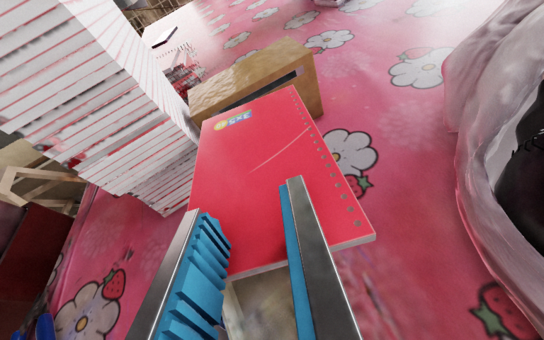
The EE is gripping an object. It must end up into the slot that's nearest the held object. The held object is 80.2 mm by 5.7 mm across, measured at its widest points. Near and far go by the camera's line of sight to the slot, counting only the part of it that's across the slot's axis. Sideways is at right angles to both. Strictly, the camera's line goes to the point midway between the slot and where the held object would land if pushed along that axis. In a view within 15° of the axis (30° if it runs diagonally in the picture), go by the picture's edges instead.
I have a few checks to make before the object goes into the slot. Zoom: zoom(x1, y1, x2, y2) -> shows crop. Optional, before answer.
zoom(130, 40, 410, 320)
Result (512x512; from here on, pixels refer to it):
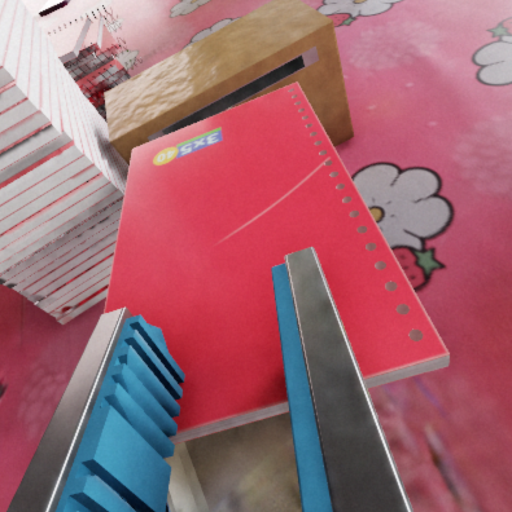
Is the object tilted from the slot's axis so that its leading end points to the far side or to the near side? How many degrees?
Far side, 4.8°
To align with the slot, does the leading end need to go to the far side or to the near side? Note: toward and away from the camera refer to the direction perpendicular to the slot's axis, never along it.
Far side
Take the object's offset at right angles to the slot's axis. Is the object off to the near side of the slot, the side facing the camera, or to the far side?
near
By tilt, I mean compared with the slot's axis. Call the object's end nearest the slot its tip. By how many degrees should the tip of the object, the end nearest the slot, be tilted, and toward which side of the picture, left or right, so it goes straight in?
9.2° to the left
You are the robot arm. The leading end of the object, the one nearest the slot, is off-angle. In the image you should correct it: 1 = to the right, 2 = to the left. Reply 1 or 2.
2
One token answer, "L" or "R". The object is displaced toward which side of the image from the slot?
L
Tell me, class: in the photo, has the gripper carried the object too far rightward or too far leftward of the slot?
It has carried it too far leftward.
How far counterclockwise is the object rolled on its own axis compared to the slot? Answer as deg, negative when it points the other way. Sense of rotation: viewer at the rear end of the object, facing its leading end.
-1.7
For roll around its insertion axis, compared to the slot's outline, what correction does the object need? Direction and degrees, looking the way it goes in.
Counterclockwise 1.7°
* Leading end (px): [214, 121]
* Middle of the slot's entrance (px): [233, 98]
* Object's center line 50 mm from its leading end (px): [224, 188]
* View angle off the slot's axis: 28.2°
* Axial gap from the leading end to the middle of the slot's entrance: 27 mm
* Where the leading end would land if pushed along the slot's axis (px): [201, 97]
